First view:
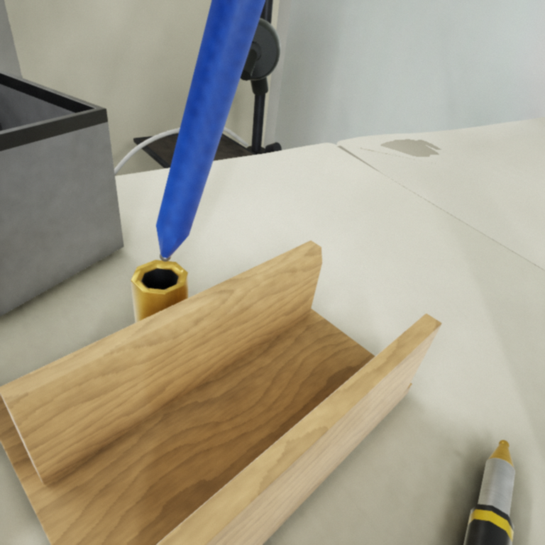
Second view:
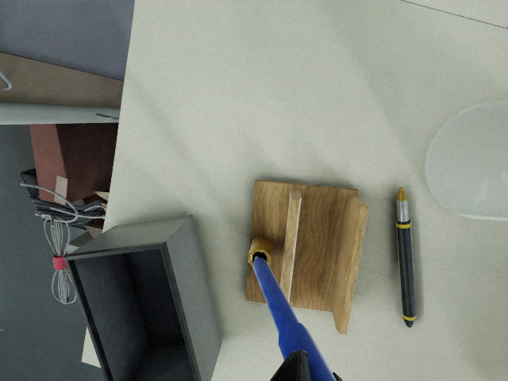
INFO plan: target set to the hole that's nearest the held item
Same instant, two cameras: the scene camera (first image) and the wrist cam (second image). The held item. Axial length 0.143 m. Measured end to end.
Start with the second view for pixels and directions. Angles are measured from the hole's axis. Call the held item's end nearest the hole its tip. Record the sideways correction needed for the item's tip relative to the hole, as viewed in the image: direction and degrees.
Right, 14°
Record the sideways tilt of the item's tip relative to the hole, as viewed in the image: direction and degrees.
Left, 14°
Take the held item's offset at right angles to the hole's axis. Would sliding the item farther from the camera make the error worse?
No
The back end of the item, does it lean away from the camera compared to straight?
No
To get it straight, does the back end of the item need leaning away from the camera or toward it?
Away from the camera
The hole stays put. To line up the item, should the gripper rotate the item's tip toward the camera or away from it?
Rotate the tip 8° toward the camera.
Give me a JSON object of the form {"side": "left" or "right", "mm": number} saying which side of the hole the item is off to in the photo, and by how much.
{"side": "left", "mm": 2.3}
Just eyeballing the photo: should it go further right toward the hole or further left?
It should go further right.
